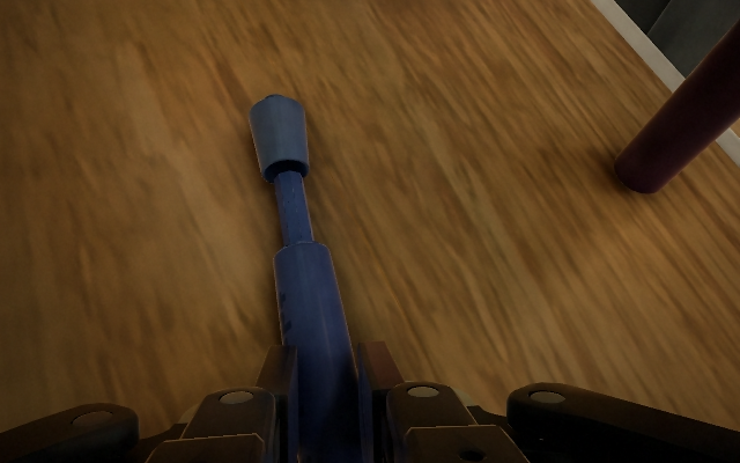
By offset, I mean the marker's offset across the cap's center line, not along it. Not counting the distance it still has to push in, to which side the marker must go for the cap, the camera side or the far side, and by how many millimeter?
To the camera side, 1.6 mm.
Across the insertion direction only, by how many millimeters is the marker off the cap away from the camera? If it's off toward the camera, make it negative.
+1.6 mm
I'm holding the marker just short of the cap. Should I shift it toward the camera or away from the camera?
I should shift it toward the camera.
